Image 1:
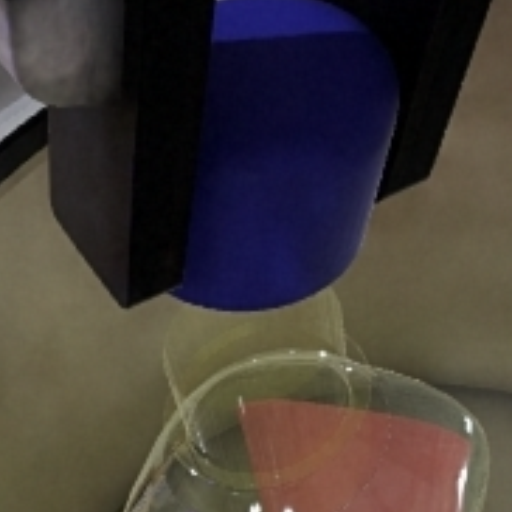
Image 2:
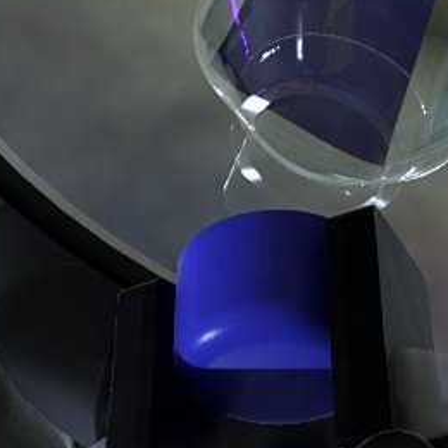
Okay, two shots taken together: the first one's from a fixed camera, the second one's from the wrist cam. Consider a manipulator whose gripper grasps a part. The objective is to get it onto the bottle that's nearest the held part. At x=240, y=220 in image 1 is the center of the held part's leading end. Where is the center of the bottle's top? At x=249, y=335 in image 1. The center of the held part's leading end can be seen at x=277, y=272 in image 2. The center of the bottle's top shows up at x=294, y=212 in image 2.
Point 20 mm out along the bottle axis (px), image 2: x=260, y=304
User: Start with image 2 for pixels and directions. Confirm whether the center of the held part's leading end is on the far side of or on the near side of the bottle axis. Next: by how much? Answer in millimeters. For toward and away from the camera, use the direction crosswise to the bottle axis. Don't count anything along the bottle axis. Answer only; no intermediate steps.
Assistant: Near side, 4.2 mm
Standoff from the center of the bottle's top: 16.2 mm
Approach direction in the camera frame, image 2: [0.29, -0.74, 0.60]
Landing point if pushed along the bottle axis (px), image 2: x=305, y=199
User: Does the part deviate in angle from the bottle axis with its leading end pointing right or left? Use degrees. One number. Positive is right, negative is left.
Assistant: -16
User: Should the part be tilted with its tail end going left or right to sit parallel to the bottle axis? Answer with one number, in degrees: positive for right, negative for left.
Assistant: -16
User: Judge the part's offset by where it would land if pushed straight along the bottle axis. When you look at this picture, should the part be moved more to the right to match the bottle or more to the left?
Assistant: left
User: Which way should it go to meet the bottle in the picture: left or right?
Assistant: Left
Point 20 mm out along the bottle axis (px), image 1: x=224, y=222
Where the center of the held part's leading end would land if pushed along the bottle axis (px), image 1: x=259, y=311
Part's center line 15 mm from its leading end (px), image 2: x=277, y=353
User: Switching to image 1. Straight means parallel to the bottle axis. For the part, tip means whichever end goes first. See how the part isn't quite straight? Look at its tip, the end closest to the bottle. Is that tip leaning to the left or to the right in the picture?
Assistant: Left
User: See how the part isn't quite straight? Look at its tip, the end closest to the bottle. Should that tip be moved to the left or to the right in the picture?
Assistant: Right
